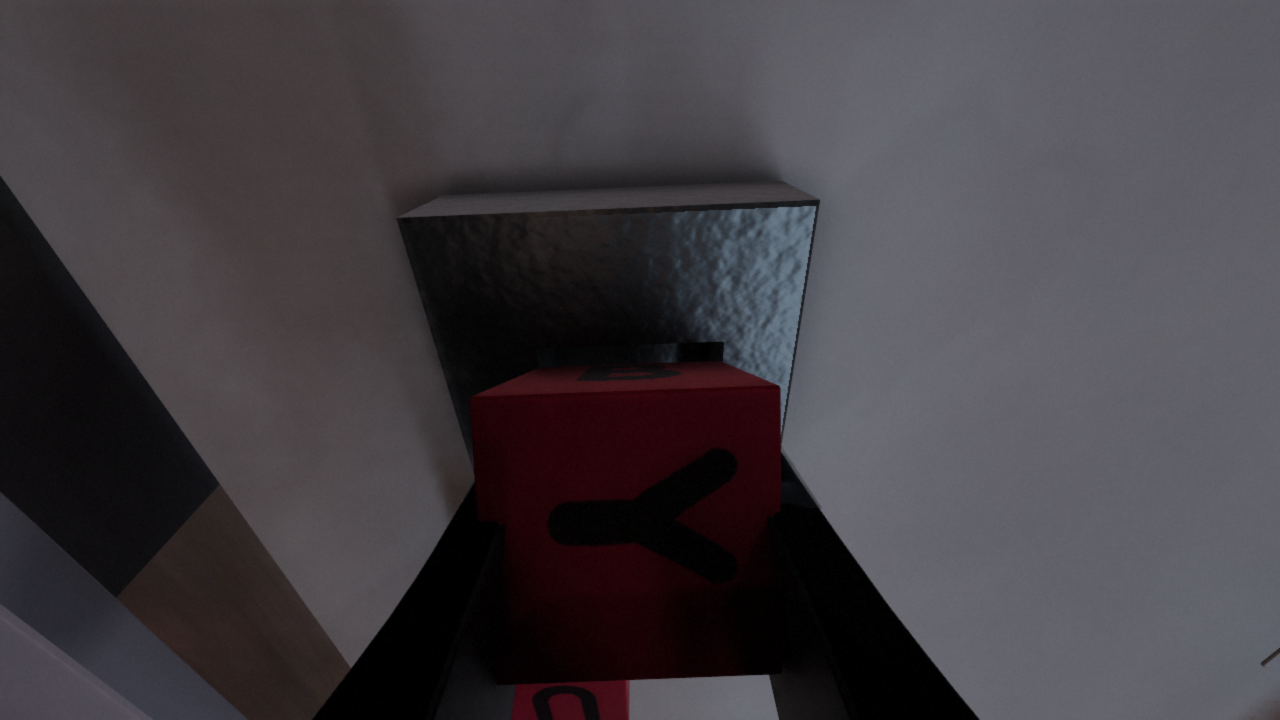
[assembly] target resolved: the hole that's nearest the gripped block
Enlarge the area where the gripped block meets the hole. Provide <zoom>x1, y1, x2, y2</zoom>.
<zoom>350, 150, 920, 720</zoom>
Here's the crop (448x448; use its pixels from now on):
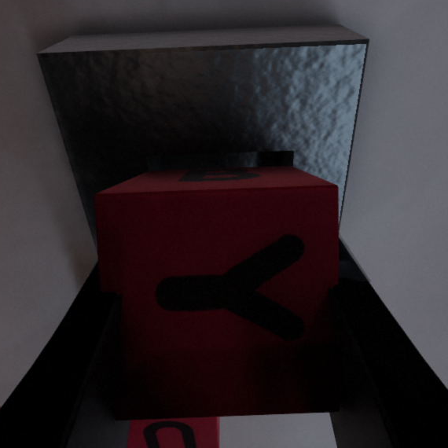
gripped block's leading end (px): (222, 237)
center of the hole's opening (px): (223, 212)
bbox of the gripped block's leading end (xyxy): [148, 165, 294, 307]
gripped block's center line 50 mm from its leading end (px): (221, 304)
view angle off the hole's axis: 38 degrees
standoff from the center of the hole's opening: 11 mm
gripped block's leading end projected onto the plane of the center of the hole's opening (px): (222, 217)
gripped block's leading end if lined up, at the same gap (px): (223, 232)

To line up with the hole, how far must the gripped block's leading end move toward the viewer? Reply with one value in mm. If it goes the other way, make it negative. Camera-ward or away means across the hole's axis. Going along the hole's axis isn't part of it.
3

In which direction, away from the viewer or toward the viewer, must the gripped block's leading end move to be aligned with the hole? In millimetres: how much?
toward, 3 mm

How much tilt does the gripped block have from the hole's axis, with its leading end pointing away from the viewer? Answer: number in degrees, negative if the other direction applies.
26

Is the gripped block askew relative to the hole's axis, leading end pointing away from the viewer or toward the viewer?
away

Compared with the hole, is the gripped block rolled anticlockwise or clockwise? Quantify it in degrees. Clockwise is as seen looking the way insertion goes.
0 degrees
